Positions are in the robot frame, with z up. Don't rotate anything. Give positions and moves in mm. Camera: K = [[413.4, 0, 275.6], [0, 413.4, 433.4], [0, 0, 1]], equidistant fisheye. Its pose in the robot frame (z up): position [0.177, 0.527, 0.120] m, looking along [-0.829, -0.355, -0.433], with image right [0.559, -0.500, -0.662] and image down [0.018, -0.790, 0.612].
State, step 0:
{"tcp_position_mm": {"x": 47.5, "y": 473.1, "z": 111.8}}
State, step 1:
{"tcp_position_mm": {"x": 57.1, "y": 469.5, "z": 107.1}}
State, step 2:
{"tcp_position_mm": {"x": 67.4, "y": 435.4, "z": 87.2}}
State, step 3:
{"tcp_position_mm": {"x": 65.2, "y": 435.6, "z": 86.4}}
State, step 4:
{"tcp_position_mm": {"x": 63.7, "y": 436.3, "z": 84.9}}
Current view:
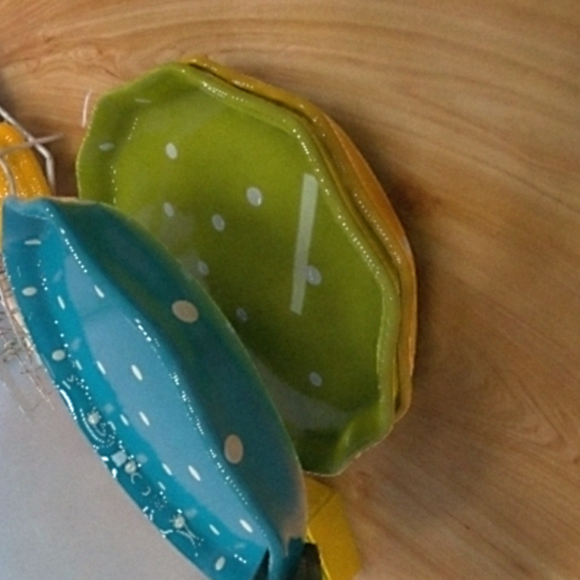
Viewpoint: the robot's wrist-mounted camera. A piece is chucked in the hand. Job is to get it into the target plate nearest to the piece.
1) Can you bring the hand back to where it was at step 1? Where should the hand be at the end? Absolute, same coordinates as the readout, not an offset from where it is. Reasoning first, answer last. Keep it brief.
Now at {"x": 63.7, "y": 436.3, "z": 84.9}
Move by {"x": -6.6, "y": 33.2, "z": 22.2}
x: 63.7 - 6.6 = 57.1
y: 436.3 + 33.2 = 469.5
z: 84.9 + 22.2 = 107.1
Answer: {"x": 57.1, "y": 469.5, "z": 107.1}
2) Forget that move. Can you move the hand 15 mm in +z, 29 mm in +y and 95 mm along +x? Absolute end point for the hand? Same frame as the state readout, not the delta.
{"x": 158.7, "y": 465.3, "z": 99.9}
